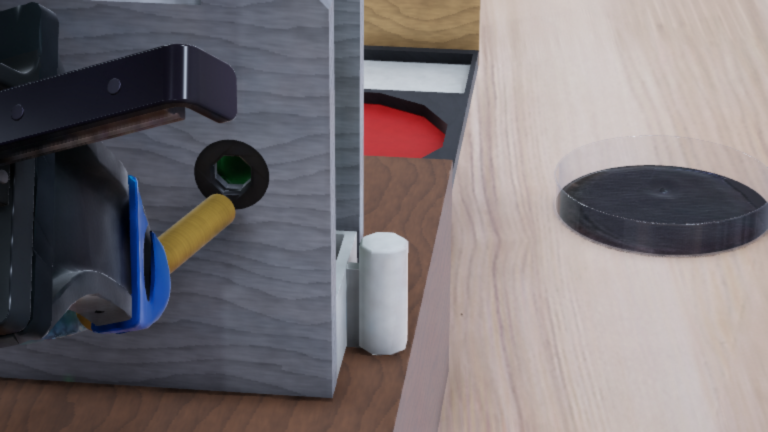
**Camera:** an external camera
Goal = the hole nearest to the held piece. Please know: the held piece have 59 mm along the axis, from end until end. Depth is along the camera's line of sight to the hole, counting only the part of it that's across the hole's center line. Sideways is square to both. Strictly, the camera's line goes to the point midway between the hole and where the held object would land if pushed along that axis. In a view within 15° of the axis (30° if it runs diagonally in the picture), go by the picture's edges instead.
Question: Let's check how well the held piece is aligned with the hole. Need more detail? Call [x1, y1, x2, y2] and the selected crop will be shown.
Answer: [140, 110, 280, 250]
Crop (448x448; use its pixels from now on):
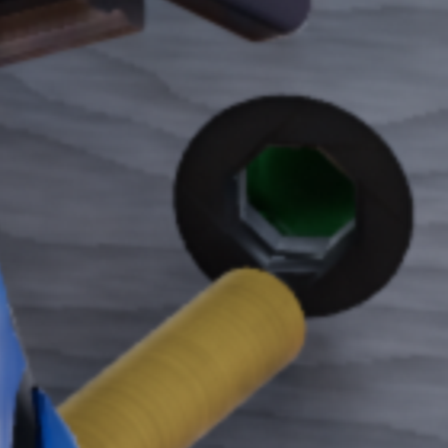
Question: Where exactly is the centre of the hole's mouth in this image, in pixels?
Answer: [294, 206]
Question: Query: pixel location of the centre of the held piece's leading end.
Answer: [259, 316]
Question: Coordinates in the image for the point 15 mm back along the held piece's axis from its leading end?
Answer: [163, 395]
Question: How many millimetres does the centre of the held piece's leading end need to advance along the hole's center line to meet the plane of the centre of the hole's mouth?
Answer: 9 mm
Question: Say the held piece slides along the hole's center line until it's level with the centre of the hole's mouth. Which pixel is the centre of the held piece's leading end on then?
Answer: [286, 263]
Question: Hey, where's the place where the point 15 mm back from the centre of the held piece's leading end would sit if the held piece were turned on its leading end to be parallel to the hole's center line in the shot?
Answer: [214, 405]
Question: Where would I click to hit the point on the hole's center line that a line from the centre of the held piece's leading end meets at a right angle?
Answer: [268, 258]
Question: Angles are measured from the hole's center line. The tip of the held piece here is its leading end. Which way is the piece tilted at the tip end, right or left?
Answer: Right
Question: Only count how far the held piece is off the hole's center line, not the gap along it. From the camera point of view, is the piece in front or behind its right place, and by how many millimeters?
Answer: Behind, 5 mm
